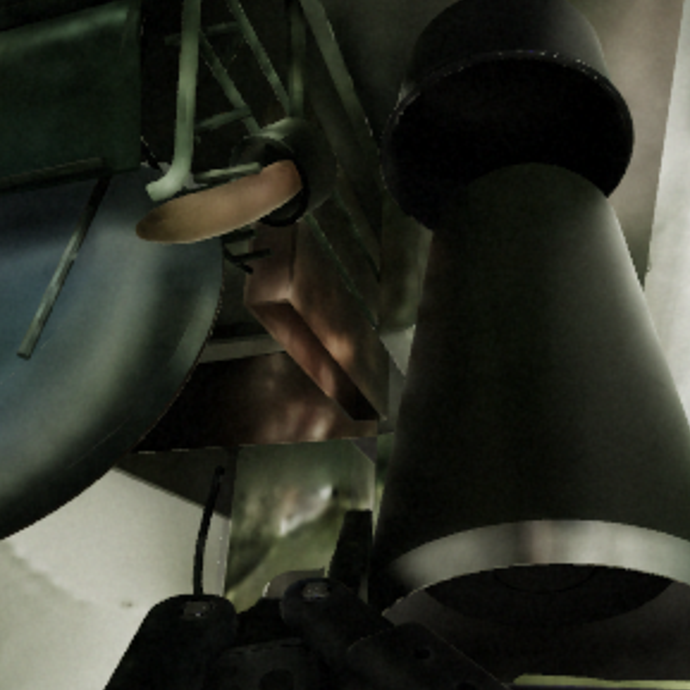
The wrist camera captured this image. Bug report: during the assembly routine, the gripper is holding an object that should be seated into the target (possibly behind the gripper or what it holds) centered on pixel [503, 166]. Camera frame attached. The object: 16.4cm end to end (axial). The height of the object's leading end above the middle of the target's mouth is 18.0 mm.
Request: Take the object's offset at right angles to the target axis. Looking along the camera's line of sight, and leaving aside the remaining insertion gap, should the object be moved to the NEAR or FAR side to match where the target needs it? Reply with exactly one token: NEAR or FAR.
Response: NEAR

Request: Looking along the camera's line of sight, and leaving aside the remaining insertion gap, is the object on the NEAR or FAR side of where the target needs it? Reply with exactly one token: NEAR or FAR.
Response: FAR

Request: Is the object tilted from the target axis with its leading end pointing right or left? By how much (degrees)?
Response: 1° left

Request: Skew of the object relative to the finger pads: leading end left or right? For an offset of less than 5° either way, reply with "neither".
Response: neither

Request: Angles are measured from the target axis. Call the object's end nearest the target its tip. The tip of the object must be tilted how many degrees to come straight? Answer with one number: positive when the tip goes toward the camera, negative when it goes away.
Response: +23°

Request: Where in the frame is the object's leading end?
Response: (523, 257)

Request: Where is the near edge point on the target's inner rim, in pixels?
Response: (498, 58)

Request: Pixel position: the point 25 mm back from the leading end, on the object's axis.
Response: (526, 296)

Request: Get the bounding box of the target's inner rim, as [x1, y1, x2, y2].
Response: [386, 58, 626, 242]

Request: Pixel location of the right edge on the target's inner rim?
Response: (626, 153)

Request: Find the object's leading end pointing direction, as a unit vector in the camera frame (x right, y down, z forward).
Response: [0.06, -0.77, 0.64]

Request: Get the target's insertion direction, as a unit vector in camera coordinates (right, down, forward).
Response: [0.01, -0.96, 0.29]

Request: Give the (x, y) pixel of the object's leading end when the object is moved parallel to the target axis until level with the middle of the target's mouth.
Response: (521, 218)
